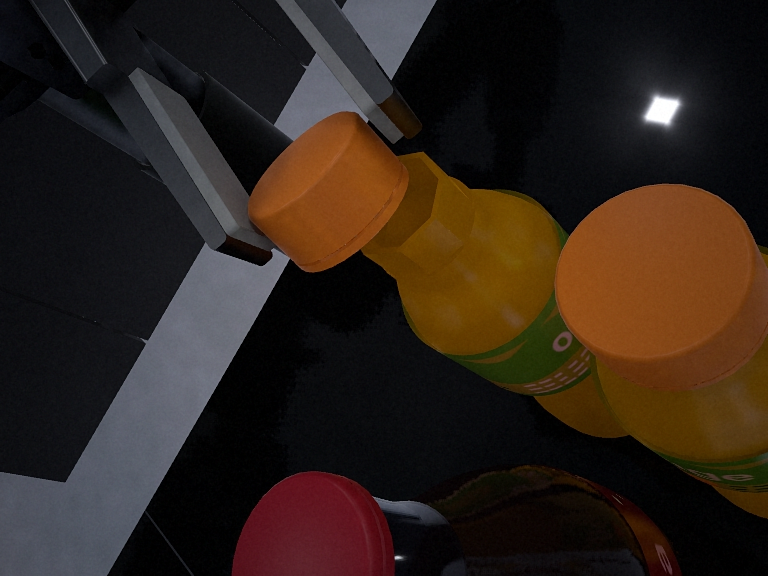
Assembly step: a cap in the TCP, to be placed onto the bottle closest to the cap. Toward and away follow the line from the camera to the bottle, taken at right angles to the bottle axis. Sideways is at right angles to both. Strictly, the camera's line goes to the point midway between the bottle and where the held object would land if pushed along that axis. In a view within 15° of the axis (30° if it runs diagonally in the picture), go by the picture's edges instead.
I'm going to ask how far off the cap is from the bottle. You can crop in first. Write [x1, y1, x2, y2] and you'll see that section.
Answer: [260, 90, 520, 350]
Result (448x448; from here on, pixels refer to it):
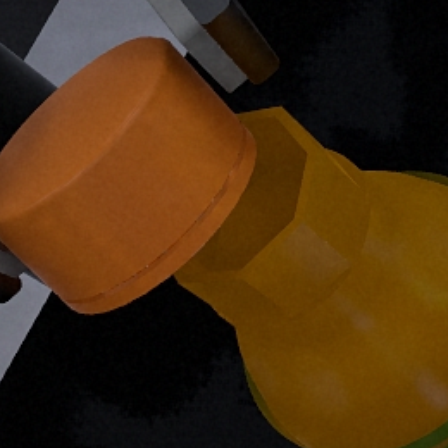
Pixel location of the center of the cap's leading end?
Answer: [159, 220]
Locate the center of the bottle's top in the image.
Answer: [230, 194]
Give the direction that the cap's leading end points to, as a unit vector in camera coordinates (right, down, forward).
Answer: [0.62, 0.62, 0.48]
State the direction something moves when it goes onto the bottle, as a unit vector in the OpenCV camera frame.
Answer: [0.57, 0.37, 0.73]
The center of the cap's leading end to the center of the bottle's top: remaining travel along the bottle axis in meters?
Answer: 0.006 m
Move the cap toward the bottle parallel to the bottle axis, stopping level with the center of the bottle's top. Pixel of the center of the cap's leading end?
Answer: [185, 238]
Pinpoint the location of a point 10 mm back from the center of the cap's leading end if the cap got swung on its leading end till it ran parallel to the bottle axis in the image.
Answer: [110, 184]
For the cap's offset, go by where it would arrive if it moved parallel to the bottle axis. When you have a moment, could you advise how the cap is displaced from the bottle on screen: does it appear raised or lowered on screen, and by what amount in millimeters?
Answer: Lowered, 8 mm
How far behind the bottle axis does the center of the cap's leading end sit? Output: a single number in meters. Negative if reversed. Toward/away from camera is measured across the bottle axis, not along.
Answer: 0.002
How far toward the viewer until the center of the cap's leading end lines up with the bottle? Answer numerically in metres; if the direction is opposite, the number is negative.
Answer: 0.002
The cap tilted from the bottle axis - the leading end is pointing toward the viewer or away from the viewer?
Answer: Toward
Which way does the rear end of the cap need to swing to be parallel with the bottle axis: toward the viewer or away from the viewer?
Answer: Toward
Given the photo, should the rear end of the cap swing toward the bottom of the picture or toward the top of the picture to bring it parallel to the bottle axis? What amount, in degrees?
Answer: 9 degrees down
